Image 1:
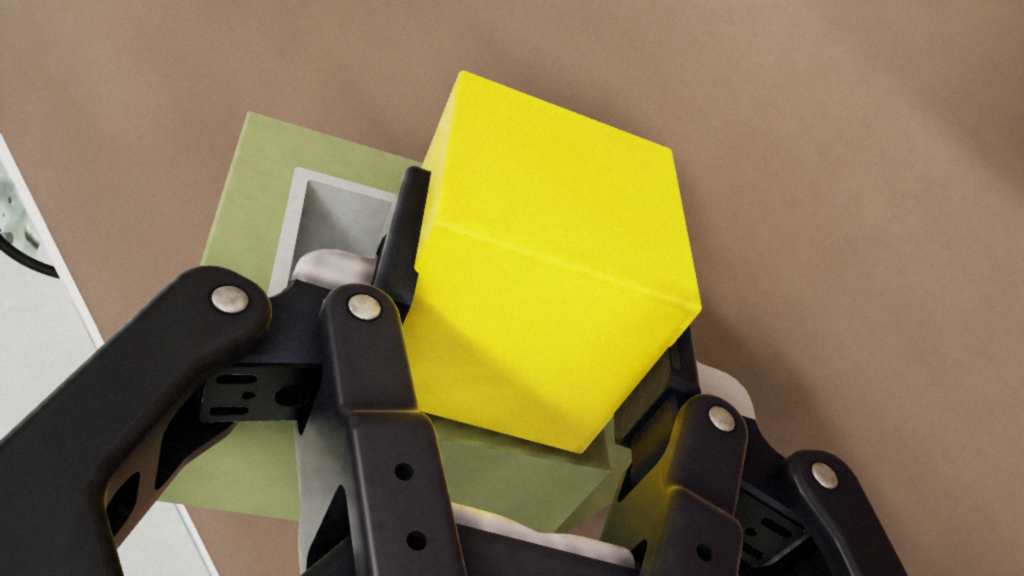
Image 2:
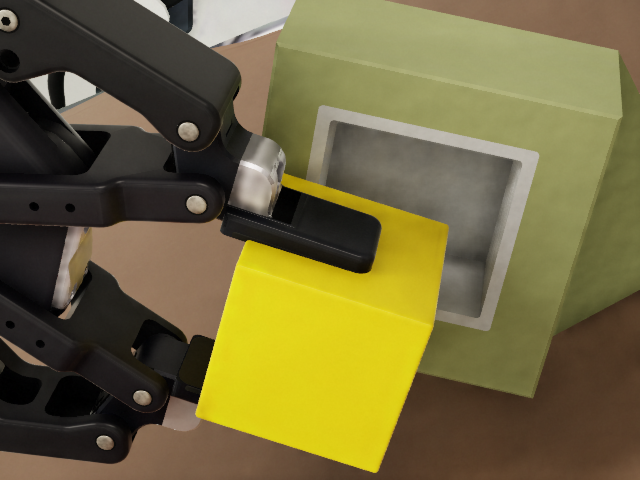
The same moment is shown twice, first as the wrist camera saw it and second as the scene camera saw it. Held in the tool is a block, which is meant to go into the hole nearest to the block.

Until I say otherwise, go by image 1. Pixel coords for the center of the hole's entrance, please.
(403, 276)
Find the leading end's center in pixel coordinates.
(481, 339)
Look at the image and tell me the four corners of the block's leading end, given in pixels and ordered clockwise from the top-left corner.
(393, 236), (576, 295), (582, 456), (358, 396)
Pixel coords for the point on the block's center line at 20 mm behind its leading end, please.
(515, 280)
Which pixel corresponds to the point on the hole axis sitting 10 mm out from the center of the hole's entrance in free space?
(416, 247)
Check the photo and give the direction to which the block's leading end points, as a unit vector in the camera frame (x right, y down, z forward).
[-0.38, 0.66, 0.65]
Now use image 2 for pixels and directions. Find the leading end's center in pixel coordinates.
(338, 269)
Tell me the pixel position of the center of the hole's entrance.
(407, 222)
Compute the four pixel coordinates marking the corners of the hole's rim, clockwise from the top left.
(330, 119), (523, 161), (479, 318), (301, 278)
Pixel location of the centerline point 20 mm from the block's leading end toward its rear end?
(327, 309)
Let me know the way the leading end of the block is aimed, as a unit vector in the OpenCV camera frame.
[0.16, -0.50, 0.85]
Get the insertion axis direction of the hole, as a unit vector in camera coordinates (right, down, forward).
[0.16, -0.52, 0.84]
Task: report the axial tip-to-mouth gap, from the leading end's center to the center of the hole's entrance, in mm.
1.8
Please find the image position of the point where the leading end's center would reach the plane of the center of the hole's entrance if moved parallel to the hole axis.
(339, 266)
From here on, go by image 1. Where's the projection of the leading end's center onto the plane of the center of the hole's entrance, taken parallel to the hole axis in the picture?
(478, 344)
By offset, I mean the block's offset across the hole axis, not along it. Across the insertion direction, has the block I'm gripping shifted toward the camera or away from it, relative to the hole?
It has shifted toward the camera.
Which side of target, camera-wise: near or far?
Near.
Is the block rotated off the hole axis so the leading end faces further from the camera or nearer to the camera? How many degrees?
1° further
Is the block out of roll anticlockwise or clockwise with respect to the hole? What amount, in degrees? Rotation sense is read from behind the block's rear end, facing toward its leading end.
6° clockwise
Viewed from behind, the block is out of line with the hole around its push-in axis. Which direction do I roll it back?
Counterclockwise
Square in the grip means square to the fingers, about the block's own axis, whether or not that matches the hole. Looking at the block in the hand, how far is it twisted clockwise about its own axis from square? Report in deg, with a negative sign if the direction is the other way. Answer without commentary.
-1
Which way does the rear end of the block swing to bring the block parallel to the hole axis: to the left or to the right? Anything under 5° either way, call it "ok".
ok
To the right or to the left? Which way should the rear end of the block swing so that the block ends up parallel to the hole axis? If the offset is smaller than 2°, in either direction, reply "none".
none
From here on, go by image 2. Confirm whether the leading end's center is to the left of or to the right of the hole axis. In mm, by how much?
15.1 mm left
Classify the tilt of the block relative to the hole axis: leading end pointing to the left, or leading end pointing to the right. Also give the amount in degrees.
0°
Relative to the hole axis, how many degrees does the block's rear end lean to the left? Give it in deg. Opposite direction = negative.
0
